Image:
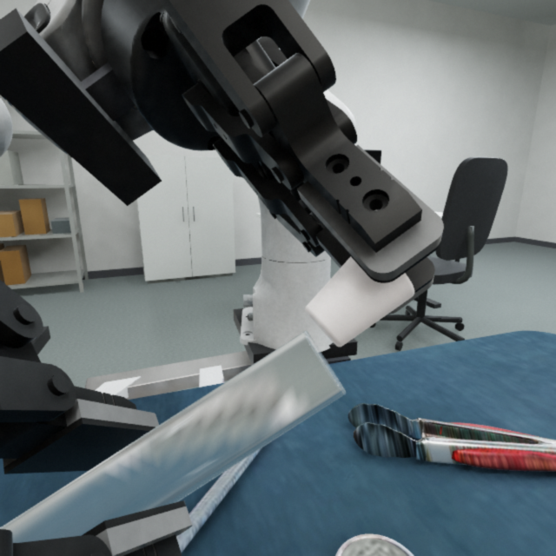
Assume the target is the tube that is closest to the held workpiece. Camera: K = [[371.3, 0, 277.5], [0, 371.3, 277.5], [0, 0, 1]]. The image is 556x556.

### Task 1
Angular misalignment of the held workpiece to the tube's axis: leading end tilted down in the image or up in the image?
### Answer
Down

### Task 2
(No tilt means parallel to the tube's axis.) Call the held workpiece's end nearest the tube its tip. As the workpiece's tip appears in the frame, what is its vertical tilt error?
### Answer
Tip tilted down

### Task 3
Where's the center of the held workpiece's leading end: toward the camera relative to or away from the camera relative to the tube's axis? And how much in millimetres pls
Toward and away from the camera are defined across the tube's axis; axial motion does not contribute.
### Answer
Can't tell exactly from this view: somewhere between 14 mm toward and 13 mm away. A closer look or another angle would help.

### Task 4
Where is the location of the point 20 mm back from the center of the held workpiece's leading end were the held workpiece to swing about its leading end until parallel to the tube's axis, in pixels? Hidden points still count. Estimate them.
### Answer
(379, 290)

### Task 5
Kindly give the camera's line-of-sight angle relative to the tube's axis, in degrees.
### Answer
88.8 deg

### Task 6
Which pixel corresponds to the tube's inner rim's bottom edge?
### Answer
(344, 389)

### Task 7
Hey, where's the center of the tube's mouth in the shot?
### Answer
(325, 360)

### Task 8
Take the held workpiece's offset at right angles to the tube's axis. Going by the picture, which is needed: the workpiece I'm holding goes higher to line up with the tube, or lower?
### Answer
lower

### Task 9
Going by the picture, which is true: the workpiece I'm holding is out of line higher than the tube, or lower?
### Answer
higher

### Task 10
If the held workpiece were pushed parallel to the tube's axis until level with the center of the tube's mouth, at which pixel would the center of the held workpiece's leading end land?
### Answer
(309, 335)

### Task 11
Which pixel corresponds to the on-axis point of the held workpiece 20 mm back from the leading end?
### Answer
(372, 282)

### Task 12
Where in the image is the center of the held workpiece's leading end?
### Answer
(321, 328)

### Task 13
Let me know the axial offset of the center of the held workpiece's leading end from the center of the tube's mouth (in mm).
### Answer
4 mm

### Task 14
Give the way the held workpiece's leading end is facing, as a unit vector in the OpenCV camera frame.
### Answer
[-0.75, 0.66, -0.05]

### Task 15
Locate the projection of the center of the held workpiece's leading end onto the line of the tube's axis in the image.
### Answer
(337, 353)

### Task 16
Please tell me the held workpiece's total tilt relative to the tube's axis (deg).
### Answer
9.0 deg
